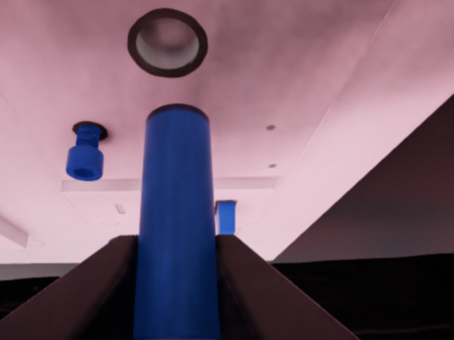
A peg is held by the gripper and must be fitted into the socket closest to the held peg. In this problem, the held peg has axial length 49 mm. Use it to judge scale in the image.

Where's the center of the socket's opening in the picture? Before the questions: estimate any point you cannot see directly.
(167, 47)
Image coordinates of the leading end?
(177, 124)
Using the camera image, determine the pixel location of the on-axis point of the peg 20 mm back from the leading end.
(177, 196)
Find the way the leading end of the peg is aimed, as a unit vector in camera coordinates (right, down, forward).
[-0.01, -0.91, 0.42]
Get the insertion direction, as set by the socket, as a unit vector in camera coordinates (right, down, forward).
[-0.01, -0.92, 0.39]
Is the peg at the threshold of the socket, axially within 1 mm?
No
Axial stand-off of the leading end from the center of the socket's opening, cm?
2.4 cm
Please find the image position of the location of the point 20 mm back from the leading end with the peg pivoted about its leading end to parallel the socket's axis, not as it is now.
(177, 198)
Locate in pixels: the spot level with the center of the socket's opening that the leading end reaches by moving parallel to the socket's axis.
(177, 52)
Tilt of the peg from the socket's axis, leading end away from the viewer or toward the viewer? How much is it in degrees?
2 deg away
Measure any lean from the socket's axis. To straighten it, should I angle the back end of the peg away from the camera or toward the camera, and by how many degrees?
Away from the camera, 2 degrees
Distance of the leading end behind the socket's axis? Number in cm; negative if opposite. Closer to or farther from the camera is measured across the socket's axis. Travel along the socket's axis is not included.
0.2
